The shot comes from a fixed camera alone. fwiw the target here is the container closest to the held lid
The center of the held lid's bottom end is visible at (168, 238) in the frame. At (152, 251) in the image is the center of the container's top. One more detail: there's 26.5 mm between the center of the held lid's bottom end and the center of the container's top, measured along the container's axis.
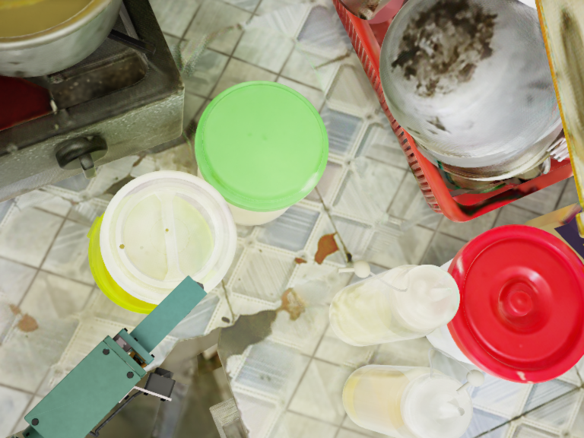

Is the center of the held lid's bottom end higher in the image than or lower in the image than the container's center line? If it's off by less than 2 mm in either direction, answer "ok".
higher
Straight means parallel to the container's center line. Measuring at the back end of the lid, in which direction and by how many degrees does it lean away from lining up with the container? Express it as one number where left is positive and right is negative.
-5°
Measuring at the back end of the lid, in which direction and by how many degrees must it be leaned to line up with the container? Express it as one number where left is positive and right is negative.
+5°
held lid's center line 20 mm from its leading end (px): (170, 234)
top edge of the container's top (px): (154, 190)
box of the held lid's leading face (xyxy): [99, 175, 234, 305]
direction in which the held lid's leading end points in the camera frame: [-0.24, 0.24, 0.94]
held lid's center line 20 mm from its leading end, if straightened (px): (168, 235)
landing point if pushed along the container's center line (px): (168, 243)
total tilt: 6°
